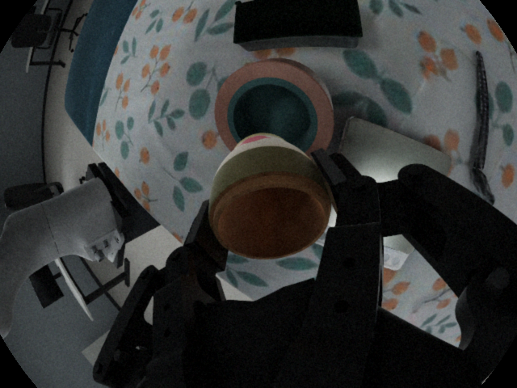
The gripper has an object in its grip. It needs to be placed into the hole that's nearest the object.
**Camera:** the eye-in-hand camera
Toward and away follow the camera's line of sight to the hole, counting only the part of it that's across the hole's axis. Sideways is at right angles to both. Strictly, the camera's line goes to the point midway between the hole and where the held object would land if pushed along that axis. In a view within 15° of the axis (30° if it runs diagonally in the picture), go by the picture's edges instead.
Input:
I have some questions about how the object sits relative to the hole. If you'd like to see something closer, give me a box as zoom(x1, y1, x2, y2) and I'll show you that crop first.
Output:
zoom(130, 40, 350, 260)
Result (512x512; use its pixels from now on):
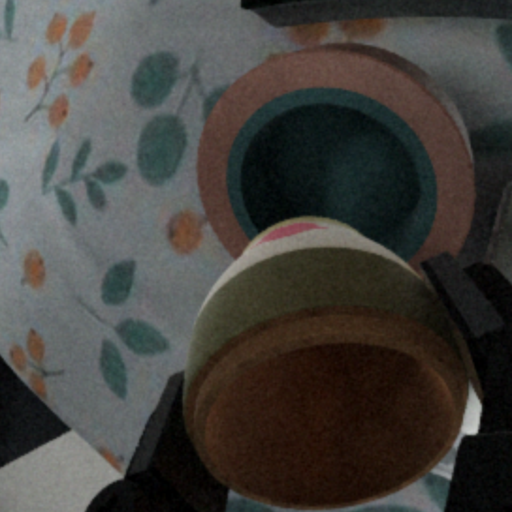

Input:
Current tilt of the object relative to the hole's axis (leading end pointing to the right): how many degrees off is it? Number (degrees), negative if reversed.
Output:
-18

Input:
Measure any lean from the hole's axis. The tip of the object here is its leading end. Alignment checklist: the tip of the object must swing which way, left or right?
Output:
right

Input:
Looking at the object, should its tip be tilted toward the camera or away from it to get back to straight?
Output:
toward

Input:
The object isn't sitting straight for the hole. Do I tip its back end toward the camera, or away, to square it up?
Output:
Away

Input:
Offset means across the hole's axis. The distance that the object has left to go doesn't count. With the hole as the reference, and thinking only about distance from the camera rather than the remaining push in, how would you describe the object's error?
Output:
Further from the camera than the target

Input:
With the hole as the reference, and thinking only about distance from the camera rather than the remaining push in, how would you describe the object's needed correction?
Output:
Closer to the camera

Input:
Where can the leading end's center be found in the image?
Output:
(308,282)

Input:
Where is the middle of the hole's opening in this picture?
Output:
(327,193)

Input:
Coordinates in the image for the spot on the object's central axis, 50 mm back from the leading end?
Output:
(328,418)

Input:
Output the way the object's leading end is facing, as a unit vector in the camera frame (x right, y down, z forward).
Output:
[-0.07, -0.65, 0.75]

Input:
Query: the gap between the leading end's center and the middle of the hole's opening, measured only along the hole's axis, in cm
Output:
3.0 cm

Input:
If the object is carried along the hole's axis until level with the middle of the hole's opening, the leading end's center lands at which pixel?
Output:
(332,234)

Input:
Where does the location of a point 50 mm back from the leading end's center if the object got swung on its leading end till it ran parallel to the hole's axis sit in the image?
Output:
(240,416)

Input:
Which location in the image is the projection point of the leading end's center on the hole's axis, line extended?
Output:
(300,235)
